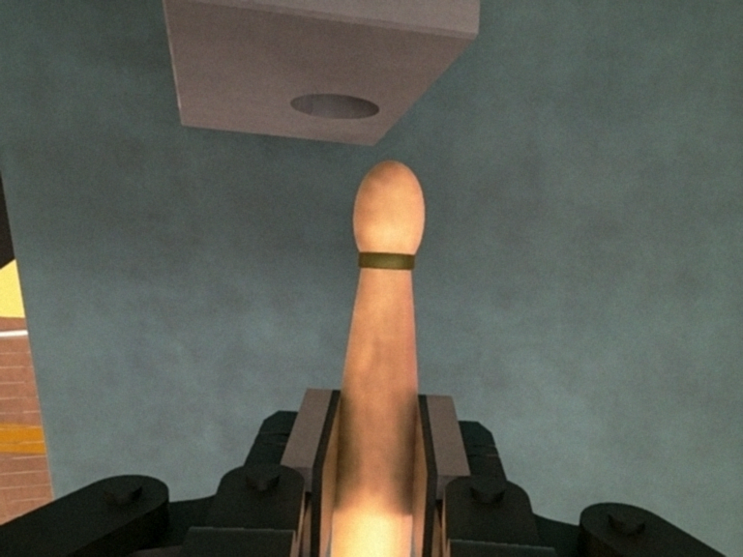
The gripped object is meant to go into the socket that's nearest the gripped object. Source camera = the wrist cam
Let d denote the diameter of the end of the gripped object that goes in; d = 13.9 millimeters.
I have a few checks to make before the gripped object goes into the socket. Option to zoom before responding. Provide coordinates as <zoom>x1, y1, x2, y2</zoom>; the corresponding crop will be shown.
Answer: <zoom>200, 20, 620, 440</zoom>
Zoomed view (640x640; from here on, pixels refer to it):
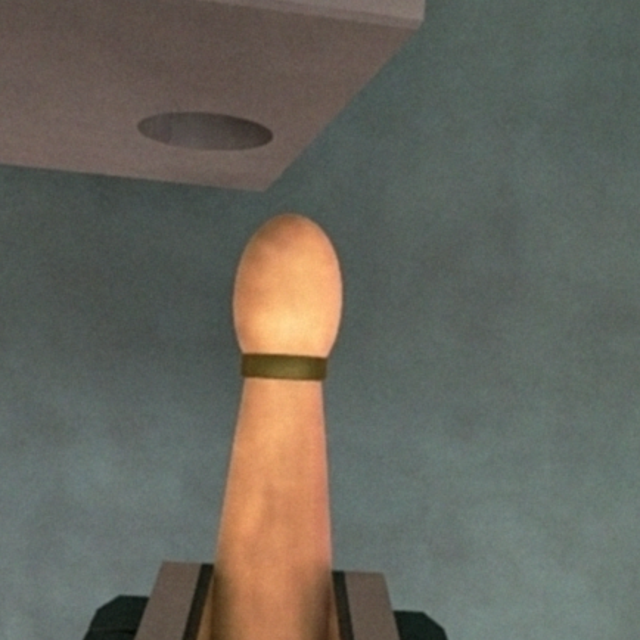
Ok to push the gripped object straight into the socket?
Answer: No. Tilt the gripped object's tail end 4° toward the camera, pivoting on its leading end. Move the gripped object 11.5 mm left and 6.6 mm toward the camera. Then slide it straight in.
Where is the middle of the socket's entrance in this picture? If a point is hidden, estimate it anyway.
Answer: (205, 132)
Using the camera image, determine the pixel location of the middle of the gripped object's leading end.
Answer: (292, 215)
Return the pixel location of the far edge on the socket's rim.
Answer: (206, 150)
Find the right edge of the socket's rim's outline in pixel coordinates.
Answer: (273, 137)
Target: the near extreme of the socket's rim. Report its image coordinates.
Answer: (203, 112)
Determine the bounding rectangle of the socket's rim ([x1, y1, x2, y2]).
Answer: [137, 112, 273, 150]
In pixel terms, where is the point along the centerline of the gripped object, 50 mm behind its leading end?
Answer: (270, 607)
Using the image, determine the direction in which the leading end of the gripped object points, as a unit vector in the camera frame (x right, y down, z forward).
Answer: [0.06, -1.00, -0.01]
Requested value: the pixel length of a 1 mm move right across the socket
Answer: 8.2
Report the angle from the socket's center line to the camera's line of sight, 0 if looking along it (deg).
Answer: 74°
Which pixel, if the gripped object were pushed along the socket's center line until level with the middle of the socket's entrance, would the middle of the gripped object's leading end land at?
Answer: (296, 153)
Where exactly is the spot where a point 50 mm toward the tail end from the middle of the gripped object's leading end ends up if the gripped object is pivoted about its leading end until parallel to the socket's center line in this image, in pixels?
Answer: (268, 611)
